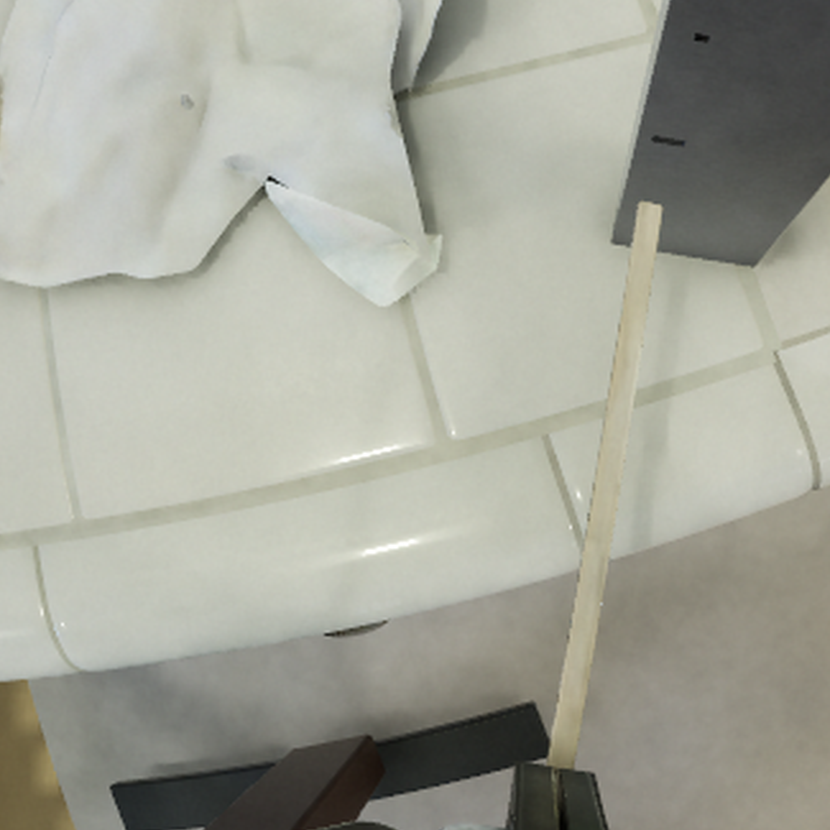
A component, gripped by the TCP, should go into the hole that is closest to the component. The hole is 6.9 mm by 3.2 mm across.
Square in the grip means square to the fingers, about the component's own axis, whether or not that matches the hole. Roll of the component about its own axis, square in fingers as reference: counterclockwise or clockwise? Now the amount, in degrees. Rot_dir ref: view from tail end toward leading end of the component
Can't tell exactly from this view: probably between 25.0° clockwise and 23.0° counterclockwise. A closer look or another angle would help.
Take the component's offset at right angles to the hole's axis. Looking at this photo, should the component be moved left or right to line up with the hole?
It should be moved right.
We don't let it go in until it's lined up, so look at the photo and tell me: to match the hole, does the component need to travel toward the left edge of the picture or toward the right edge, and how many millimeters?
Toward the right edge, 1.7 mm
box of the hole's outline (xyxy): [651, 136, 685, 146]
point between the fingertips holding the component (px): (549, 811)
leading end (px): (650, 204)
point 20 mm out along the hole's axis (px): (654, 233)
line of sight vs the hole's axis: 66.7°
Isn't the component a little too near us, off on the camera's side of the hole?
No
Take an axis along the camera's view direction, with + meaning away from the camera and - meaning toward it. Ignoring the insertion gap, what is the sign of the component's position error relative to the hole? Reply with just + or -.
+
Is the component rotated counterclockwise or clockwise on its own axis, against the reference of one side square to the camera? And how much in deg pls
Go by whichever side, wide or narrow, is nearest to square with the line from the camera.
Can't tell exactly from this view: probably between 37.0° clockwise and 10.0° counterclockwise. A closer look or another angle would help.
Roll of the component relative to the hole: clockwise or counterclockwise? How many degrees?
Unclear from this view: somewhere between 43.0° clockwise and 4.0° counterclockwise. I'd look again from closer, or from another side.
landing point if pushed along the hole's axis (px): (657, 156)
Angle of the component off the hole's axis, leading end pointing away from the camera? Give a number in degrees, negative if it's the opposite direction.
-0.7
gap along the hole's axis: 10.9 mm
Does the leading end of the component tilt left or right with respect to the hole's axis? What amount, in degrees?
right, 0.7°
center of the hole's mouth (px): (668, 141)
